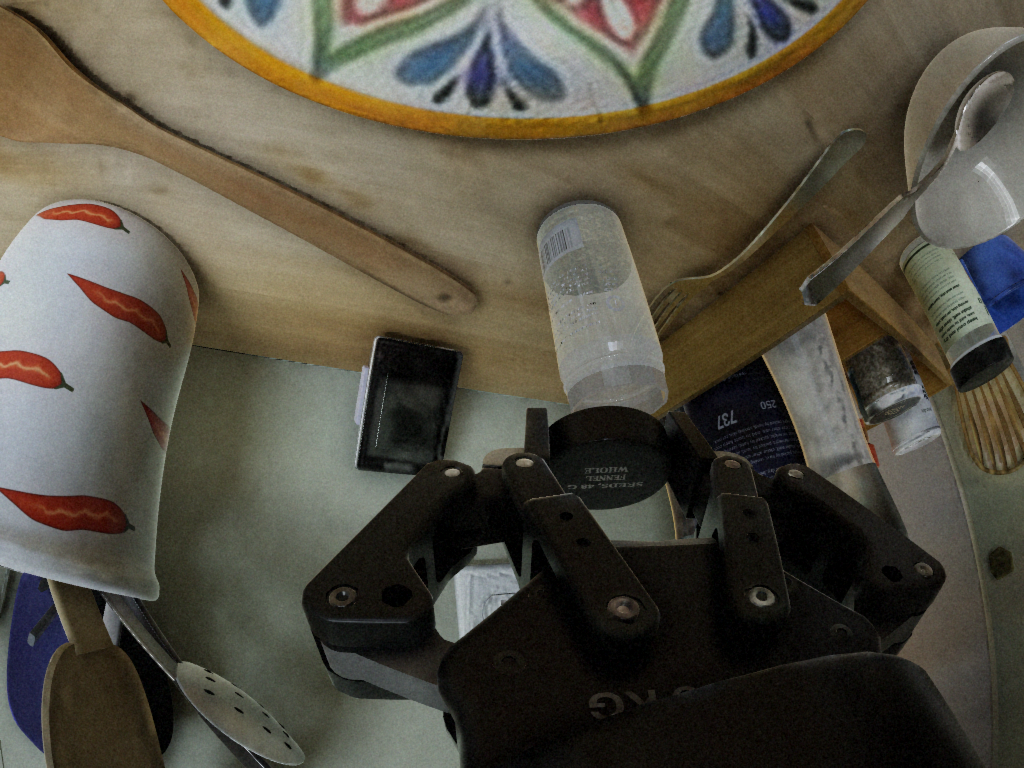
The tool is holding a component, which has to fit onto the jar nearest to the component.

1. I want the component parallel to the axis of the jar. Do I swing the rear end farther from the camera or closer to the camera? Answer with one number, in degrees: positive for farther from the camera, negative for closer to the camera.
17.0
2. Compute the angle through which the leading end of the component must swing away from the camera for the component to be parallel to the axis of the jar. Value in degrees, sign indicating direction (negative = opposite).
-17.0
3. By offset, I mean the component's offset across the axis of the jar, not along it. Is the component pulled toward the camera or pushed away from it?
pulled
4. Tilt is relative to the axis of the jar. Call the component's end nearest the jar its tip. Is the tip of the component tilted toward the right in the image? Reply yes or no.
yes
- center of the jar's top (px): (620, 406)
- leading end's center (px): (603, 447)
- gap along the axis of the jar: 21 mm
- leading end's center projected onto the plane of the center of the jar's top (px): (593, 396)
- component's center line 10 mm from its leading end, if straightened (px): (607, 473)
